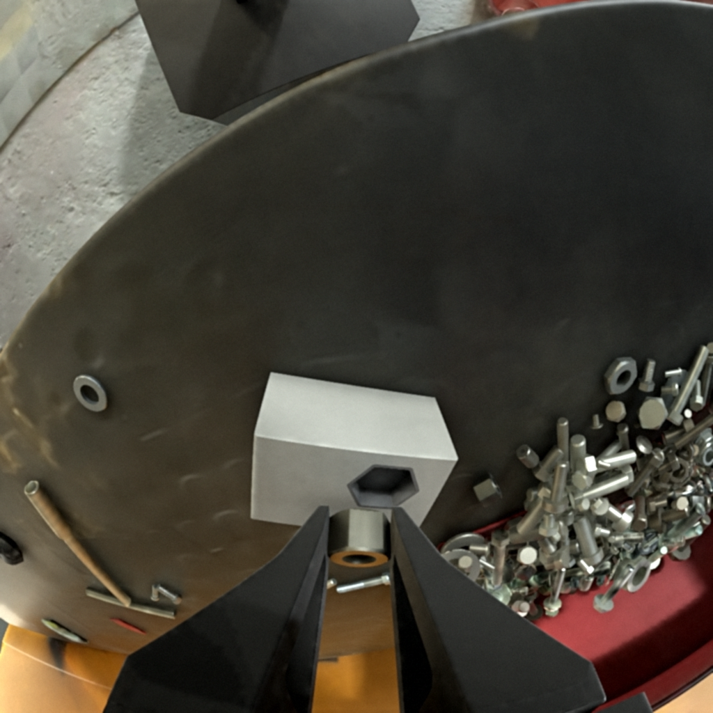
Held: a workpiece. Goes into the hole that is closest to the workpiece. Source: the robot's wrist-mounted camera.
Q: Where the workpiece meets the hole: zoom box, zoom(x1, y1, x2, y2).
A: zoom(260, 430, 430, 600)
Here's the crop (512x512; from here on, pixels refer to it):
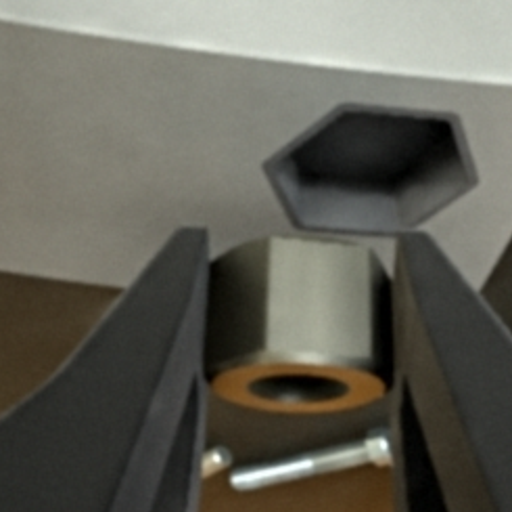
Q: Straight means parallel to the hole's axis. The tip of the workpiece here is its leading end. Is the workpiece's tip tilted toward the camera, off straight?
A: Yes.
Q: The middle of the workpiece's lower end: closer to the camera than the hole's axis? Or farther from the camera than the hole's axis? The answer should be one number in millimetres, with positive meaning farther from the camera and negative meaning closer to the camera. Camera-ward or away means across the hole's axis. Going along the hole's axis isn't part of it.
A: 4
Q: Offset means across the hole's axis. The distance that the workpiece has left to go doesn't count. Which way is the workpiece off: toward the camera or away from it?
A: Away from the camera, 4 mm.
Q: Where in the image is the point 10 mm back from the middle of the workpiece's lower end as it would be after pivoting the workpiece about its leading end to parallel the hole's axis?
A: (307, 350)
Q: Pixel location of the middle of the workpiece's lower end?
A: (300, 268)
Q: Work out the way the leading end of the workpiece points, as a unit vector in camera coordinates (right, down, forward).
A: [0.02, -0.65, 0.76]
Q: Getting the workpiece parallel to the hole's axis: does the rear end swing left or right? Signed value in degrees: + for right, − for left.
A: 5
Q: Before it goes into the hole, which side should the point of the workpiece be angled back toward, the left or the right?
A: It should be angled back toward the left.
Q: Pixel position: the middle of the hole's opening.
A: (373, 175)
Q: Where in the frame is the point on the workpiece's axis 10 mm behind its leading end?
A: (298, 358)
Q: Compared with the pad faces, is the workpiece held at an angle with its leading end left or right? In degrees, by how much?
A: 0°
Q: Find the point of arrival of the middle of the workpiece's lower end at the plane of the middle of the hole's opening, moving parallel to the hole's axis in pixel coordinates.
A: (296, 206)
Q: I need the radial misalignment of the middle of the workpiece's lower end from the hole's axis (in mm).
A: 9 mm
